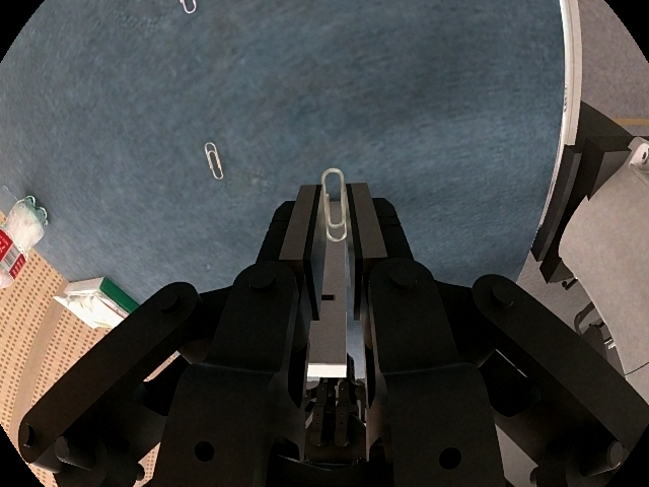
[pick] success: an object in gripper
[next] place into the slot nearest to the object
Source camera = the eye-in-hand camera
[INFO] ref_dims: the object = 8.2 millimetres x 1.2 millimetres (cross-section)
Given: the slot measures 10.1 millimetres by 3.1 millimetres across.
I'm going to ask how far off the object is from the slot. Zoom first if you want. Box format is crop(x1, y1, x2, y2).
crop(260, 180, 430, 350)
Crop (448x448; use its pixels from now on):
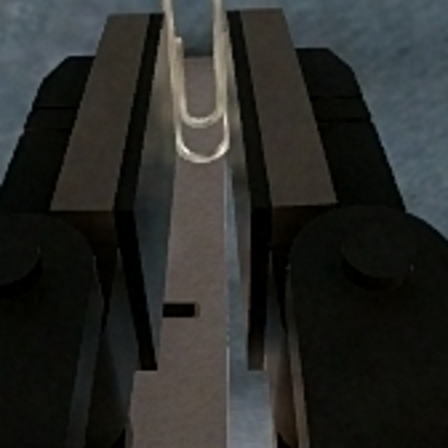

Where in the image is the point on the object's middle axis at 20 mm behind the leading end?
(198, 34)

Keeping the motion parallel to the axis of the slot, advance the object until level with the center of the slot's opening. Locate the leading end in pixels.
(210, 307)

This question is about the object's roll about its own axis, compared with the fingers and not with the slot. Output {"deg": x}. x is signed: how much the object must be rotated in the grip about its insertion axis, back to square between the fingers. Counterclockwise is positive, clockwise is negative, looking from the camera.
{"deg": -10}

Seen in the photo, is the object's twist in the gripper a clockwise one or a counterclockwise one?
It's a counterclockwise twist.

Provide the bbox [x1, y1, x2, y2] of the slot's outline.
[141, 303, 196, 317]

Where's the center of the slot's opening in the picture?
(168, 310)

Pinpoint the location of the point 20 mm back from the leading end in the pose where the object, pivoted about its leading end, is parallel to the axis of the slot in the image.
(199, 46)

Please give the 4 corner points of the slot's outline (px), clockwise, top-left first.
(142, 303), (196, 303), (195, 317), (141, 317)

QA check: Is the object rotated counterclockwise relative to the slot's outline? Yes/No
Yes

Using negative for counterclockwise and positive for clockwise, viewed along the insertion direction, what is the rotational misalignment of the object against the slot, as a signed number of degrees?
-11°

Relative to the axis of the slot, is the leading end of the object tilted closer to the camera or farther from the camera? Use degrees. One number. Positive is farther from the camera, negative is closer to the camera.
-8

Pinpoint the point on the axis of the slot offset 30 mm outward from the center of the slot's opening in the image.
(155, 208)

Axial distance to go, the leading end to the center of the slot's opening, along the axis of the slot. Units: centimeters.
3.9 cm

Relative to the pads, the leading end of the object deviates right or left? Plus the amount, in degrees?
0 degrees

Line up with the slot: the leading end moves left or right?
Left

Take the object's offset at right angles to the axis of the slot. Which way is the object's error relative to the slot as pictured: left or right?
Right

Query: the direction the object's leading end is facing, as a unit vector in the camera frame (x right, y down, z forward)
[0.07, 0.78, 0.63]

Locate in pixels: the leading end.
(204, 160)
